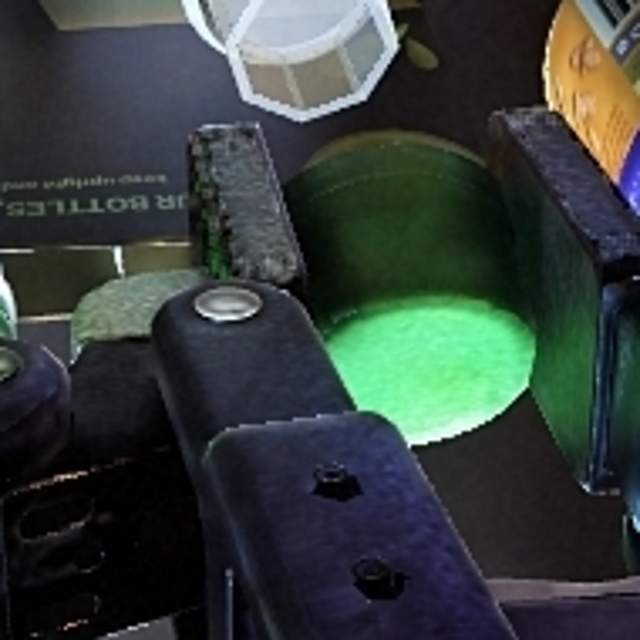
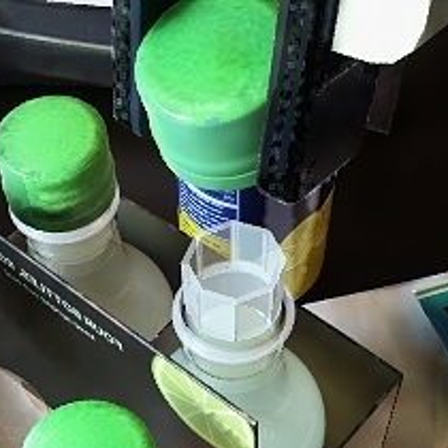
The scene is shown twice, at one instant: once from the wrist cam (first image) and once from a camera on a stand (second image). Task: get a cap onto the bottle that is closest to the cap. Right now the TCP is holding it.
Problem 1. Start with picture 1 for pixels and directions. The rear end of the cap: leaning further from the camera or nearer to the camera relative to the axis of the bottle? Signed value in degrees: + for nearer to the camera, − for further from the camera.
-11
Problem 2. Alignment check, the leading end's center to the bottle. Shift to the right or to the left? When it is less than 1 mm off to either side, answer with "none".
none
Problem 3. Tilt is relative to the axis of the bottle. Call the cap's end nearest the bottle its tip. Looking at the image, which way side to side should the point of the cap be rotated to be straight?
Left
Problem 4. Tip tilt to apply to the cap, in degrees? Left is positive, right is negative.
+7°
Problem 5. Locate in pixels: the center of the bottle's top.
(312, 46)
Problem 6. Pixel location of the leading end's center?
(379, 231)
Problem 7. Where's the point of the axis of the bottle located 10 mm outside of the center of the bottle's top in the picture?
(329, 91)
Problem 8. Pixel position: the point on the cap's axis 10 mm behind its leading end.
(396, 312)
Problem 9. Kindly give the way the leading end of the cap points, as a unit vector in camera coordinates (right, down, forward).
[-0.08, -0.72, 0.69]
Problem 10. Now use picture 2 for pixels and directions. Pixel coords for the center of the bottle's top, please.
(233, 260)
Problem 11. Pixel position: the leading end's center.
(234, 123)
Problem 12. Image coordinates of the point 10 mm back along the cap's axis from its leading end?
(223, 83)
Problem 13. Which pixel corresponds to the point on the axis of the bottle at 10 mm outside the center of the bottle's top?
(234, 228)
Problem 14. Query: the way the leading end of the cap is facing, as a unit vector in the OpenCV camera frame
[0.28, 0.31, 0.91]
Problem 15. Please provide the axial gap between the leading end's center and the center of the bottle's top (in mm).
36.4
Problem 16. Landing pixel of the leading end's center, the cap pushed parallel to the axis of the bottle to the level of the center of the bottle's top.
(233, 259)
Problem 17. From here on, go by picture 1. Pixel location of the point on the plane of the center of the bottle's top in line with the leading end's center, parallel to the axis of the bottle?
(309, 44)
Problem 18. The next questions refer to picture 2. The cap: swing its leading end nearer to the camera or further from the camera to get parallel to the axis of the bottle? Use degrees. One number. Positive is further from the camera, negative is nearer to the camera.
-9
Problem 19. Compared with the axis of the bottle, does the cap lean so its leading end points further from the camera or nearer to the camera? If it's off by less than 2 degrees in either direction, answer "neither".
Further
